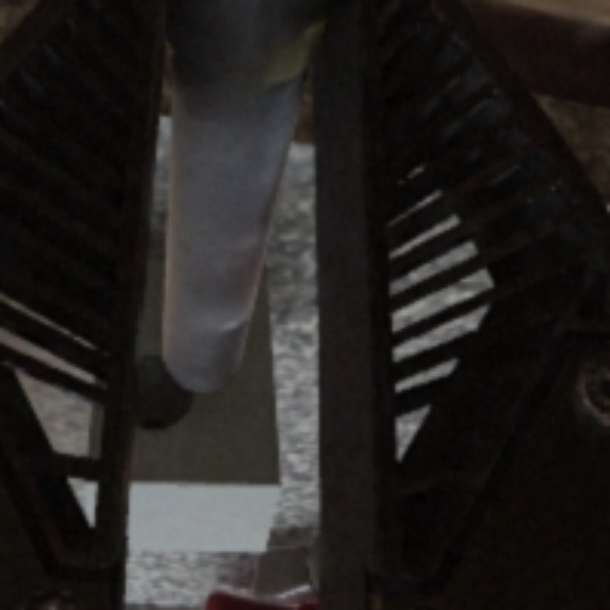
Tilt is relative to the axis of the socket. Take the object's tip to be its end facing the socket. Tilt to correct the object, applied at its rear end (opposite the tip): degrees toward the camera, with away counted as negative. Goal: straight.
-8°
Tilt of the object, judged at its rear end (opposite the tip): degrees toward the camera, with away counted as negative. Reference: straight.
8°
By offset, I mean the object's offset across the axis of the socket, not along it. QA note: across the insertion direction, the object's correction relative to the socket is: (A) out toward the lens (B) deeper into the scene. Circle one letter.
B
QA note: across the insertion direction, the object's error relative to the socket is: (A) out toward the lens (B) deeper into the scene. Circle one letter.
A
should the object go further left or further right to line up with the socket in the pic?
further left
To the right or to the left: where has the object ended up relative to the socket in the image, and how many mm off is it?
To the right, 9.4 mm
